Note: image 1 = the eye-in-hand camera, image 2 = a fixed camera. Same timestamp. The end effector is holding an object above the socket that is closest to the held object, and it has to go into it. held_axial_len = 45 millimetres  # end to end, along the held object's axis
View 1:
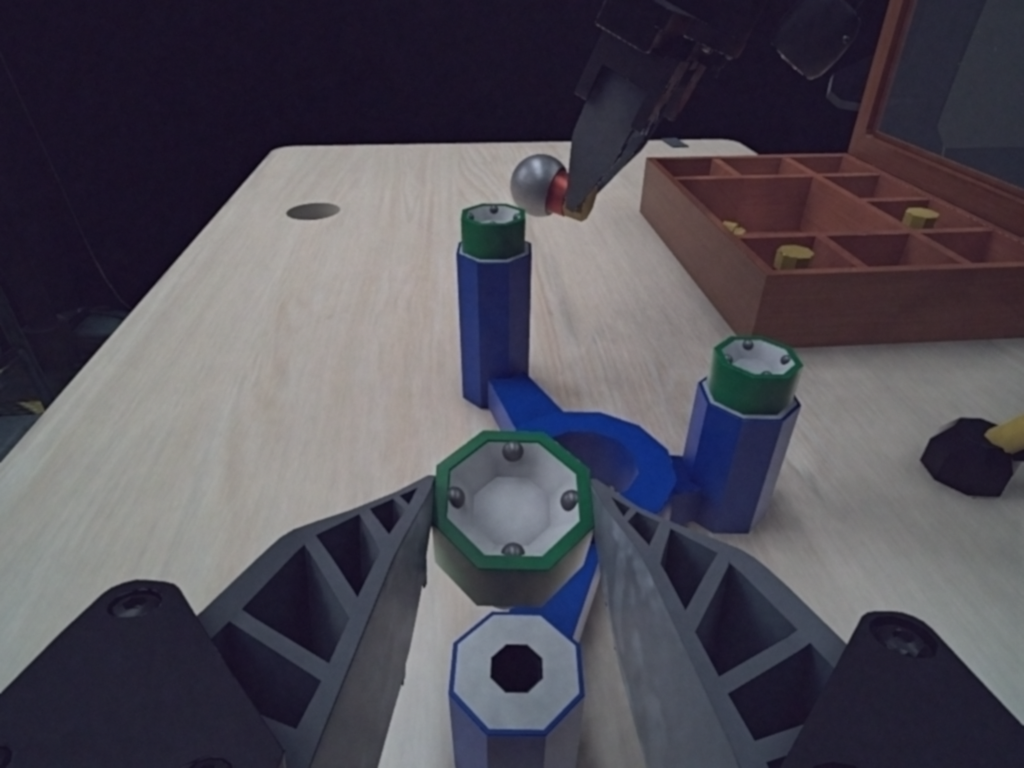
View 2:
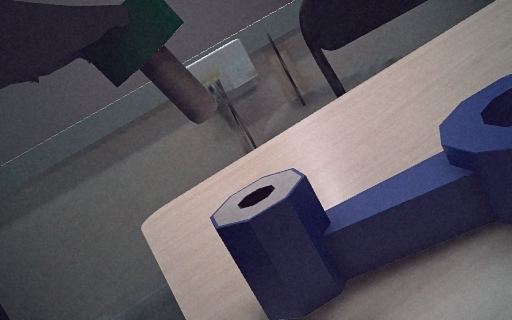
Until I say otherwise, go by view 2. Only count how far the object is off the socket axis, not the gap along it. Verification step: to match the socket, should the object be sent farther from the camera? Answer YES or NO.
NO
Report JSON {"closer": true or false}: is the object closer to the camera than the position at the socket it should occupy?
{"closer": false}
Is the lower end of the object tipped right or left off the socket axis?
right
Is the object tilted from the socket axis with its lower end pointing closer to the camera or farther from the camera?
farther
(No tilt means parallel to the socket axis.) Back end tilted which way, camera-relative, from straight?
Toward the camera.
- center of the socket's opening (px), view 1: (516, 667)
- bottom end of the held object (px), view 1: (503, 590)
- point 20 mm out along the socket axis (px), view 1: (517, 622)
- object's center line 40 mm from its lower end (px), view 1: (512, 507)
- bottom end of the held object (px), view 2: (208, 115)
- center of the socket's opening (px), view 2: (256, 196)
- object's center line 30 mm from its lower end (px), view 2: (145, 50)
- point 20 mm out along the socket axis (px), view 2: (228, 148)
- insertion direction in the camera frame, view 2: [0.47, 0.85, 0.24]
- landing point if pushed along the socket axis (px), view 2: (253, 195)
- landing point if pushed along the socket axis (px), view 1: (503, 668)
